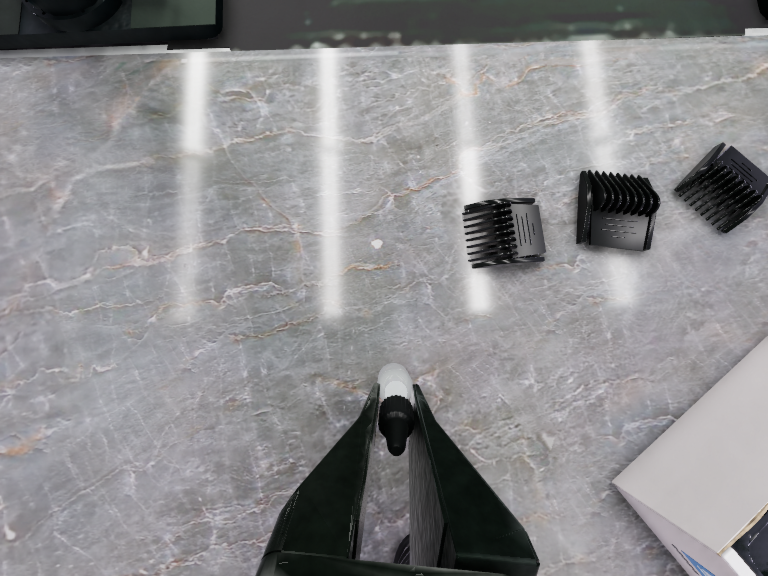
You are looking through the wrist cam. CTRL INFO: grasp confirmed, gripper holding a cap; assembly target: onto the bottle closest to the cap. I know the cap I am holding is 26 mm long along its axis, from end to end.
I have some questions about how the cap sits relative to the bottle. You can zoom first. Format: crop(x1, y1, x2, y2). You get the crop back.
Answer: crop(330, 360, 450, 480)
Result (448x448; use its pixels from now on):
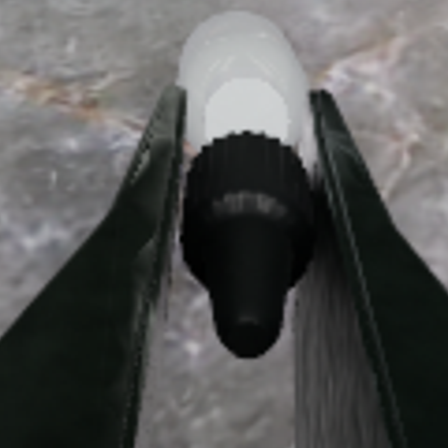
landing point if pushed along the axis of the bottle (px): [242, 153]
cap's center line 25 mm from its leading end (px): [248, 337]
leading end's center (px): [247, 185]
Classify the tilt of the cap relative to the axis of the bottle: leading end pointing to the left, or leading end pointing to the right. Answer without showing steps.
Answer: right
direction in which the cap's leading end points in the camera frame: [0.03, -0.22, 0.98]
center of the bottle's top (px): [246, 121]
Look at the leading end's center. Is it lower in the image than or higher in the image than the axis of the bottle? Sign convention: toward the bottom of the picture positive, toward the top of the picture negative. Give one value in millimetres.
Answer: 4.1
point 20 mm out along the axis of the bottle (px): [253, 157]
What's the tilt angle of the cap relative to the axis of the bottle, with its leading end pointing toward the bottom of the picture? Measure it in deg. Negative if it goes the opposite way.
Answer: -20
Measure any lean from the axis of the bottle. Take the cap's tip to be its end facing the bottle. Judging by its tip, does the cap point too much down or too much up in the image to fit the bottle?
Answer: up
